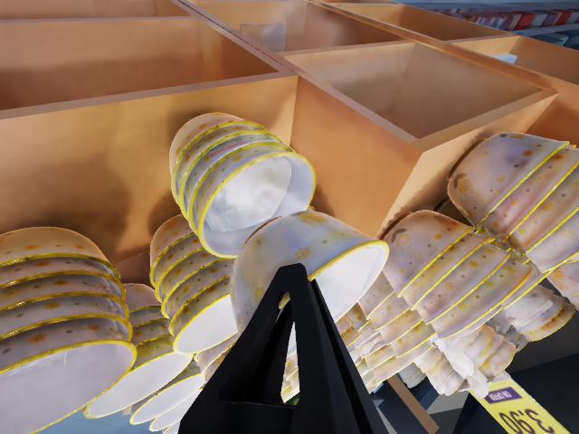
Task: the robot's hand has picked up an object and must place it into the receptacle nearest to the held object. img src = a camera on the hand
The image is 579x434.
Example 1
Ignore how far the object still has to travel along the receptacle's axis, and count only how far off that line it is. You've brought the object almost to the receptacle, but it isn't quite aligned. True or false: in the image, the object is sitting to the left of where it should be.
True
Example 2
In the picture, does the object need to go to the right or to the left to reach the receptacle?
It needs to go to the right.
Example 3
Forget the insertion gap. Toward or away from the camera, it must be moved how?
Away from the camera
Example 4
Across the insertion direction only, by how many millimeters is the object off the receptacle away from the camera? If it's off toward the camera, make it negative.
-5.9 mm
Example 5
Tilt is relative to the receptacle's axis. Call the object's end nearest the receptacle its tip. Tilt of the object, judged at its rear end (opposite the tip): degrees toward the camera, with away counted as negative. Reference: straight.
3°
